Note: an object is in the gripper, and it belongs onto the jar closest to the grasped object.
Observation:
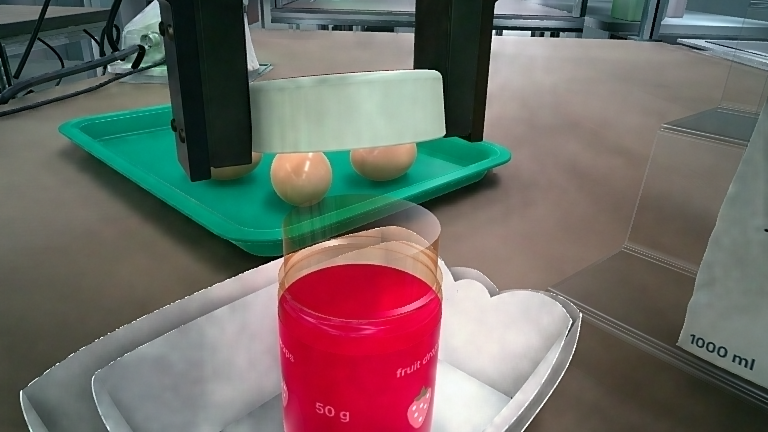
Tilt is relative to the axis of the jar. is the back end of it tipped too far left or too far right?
left

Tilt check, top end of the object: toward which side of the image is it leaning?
Left

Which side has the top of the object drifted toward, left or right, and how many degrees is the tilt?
Left, 5°

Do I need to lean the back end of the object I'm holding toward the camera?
Yes.

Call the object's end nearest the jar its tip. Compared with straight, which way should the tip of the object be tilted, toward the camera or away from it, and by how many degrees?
Away from the camera, 12°

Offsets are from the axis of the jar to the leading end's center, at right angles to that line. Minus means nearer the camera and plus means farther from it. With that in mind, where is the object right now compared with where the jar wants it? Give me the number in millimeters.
+1.6 mm

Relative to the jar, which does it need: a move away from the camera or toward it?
toward

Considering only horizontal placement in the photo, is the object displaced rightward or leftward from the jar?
It's displaced leftward.
